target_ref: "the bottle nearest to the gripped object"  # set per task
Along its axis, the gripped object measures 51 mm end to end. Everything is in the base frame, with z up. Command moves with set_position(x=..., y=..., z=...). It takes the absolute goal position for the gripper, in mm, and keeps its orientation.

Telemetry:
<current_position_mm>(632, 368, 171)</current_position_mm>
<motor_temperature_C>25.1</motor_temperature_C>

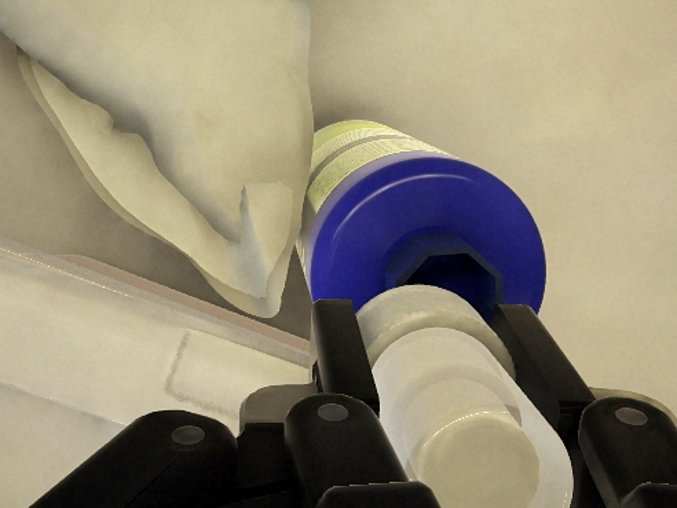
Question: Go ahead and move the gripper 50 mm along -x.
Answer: set_position(x=582, y=368, z=171)
